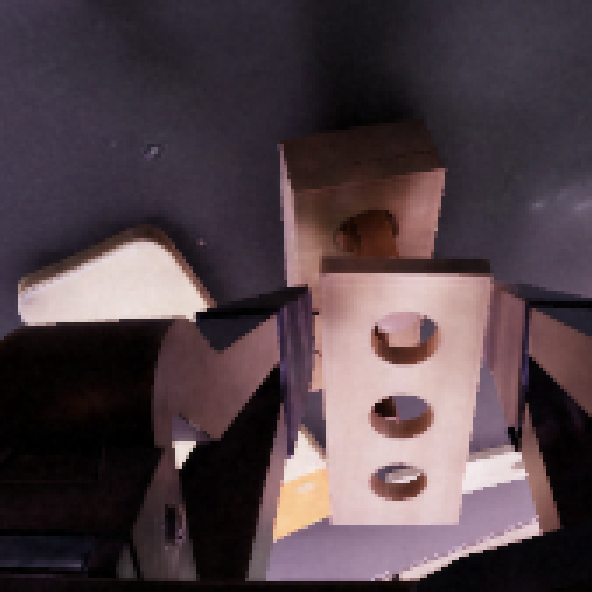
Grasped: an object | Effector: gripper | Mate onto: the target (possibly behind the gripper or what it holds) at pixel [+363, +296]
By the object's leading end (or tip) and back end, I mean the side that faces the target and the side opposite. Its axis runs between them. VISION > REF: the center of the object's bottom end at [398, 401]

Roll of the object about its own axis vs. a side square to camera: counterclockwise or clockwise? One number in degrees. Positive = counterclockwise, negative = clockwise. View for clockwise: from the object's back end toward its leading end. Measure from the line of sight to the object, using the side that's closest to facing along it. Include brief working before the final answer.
Across its leading end, its midline runs from [326, 401] to [470, 401]
Square to the camera, that would run from [326, 405] to [470, 397]
So it's rolled about 4° clockwise
Answer: -4

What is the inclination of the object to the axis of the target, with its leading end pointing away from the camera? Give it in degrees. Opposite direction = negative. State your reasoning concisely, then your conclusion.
If it were straight, the object would be seen about 62° from end-on
It's seen about 45° from end-on
Its back end leans 62 - 45 = 17° closer to the camera, so its leading end points farther from the camera
Answer: 17

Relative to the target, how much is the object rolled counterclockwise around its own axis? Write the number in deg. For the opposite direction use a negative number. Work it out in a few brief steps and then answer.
Across its leading end, its midline runs from [326, 401] to [470, 401]
Matched to the target, that would run from [326, 401] to [470, 400]
So it's rolled about 1° clockwise
Answer: -1

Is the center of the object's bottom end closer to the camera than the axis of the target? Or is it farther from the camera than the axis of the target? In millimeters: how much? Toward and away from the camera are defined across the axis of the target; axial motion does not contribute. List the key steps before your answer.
Leading end at [398, 401], target at [363, 296]
Gap along the axis ≈ 26.5 mm
Pushed straight on, it lands at [364, 297]
Its miss has a component of 1.3 px farther from the camera
Scale that way ≈ 2.71 px/mm
Offset = 1.3 / 2.71 = 0.5 mm
Answer: 0.5 mm farther

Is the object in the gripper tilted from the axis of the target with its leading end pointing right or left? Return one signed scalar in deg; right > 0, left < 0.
11

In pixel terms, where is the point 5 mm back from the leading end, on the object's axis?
[399, 419]

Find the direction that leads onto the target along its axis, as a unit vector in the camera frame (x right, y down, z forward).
[-0.31, -0.83, 0.46]

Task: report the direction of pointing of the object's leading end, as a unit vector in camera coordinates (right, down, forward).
[-0.08, -0.70, 0.71]

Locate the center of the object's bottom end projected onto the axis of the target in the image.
[398, 400]

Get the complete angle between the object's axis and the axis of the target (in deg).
21
